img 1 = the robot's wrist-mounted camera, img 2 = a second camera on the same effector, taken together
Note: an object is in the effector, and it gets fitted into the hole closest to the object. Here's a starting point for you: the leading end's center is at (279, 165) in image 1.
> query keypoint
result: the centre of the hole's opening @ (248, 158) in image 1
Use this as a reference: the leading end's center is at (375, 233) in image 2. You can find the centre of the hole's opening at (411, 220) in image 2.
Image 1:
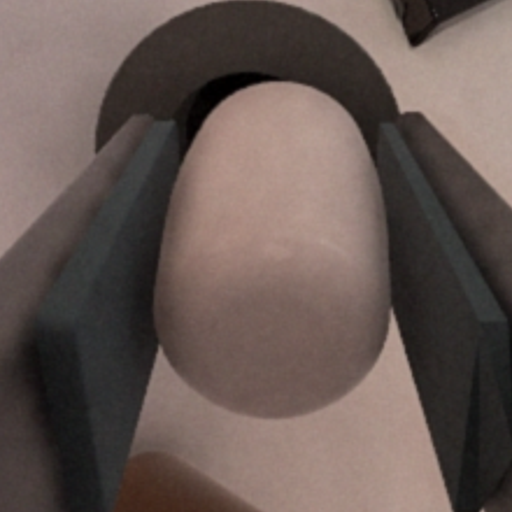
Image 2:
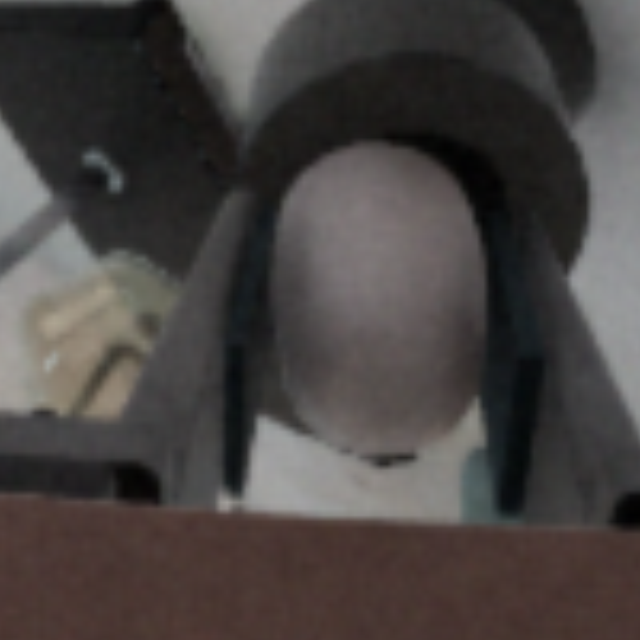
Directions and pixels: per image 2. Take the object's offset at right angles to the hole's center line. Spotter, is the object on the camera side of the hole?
Yes
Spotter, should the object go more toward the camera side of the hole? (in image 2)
No
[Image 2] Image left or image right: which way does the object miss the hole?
Image left
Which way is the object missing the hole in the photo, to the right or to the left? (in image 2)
It's missing it to the left.
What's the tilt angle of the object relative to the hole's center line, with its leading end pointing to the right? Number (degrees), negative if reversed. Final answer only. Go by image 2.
-0.9
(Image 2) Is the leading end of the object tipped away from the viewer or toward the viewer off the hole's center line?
away
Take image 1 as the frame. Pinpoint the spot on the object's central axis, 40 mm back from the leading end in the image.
(271, 317)
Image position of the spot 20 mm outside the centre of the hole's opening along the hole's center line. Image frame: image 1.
(237, 192)
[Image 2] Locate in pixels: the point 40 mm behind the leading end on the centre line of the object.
(383, 372)
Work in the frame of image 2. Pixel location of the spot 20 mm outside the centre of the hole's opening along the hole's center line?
(417, 296)
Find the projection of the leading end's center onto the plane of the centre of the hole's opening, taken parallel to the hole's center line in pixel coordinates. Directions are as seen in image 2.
(375, 218)
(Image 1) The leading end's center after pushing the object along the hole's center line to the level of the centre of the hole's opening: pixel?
(280, 159)
